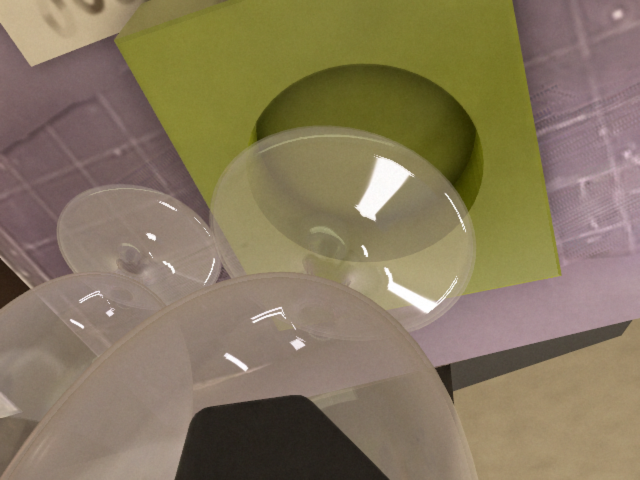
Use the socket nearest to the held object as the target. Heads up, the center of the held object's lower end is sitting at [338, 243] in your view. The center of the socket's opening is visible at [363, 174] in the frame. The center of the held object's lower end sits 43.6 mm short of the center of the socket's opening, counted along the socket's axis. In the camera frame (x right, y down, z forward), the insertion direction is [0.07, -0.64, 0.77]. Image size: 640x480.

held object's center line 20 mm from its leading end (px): [322, 297]
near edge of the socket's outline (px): [370, 63]
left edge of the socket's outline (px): [246, 167]
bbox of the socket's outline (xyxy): [246, 64, 483, 262]
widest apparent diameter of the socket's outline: 238 px
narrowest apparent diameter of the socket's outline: 197 px
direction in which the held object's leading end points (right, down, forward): [0.21, -0.61, 0.77]
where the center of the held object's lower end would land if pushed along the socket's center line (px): [346, 150]

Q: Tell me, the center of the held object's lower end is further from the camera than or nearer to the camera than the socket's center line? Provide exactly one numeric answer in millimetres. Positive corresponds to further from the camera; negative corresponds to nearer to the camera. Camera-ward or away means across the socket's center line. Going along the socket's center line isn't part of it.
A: -8.3

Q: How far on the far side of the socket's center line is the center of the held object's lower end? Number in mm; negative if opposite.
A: -8.3

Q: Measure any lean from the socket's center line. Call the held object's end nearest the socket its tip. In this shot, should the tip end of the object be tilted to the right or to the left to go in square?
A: It should be tilted to the left.

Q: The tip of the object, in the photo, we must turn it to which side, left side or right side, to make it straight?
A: left

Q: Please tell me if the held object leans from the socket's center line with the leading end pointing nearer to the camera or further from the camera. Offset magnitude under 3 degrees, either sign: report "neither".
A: neither
